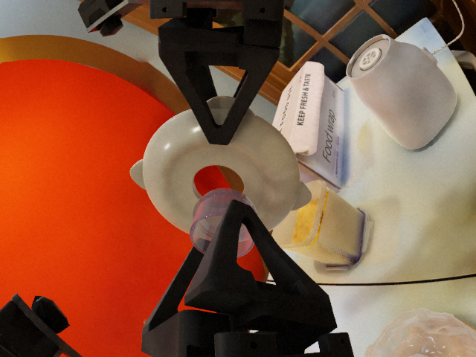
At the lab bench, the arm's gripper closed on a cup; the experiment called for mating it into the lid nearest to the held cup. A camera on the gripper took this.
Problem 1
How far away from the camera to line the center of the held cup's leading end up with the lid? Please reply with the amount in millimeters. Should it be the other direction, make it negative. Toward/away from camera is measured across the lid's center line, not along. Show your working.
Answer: Leading end at (226, 210), lid at (216, 192)
Gap along the axis ≈ 24.5 mm
Pushed straight in, it lands at (229, 190)
Its miss has a component of 4.1 px nearer to the camera
Scale that way ≈ 0.98 px/mm
Offset = 4.1 / 0.98 = 4.2 mm
Answer: 4.2
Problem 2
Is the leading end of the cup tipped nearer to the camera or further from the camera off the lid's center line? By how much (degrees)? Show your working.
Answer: If it were straight, the cup would be seen about 41° from end-on
It's seen about 40° from end-on
Its rear end leans 41 - 40 = 1° nearer to the camera, so its leading end points further from the camera
Answer: Further, 1°
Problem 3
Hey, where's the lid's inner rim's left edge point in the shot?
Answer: (164, 181)
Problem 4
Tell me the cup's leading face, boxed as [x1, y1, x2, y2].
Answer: [199, 187, 253, 230]
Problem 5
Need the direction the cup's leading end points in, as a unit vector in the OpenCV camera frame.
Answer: [0.06, -0.53, 0.85]
